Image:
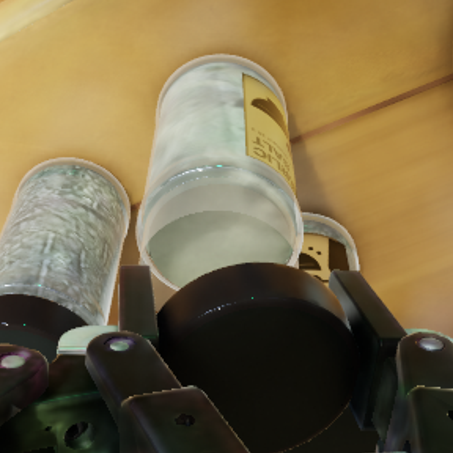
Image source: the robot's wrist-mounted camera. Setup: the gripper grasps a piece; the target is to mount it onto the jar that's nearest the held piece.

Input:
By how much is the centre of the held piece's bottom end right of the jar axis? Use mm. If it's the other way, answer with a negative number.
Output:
7.0

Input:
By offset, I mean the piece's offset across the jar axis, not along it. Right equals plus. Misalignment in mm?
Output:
7.0 mm
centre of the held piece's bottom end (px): (247, 347)
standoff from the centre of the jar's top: 38.5 mm

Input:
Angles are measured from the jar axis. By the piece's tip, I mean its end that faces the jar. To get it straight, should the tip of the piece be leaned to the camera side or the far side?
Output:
Lean it 6° to the camera side.
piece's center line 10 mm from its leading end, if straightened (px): (247, 382)
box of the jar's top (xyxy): [148, 184, 290, 297]

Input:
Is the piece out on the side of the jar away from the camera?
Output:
No

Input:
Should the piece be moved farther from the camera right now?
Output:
Yes
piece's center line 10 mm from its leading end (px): (254, 378)

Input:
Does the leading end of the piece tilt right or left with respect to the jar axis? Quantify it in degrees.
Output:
left, 8 degrees

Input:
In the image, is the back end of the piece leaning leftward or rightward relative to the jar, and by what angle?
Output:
Rightward, 8°
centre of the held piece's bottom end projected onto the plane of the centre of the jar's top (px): (246, 240)
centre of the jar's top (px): (219, 244)
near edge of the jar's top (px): (218, 183)
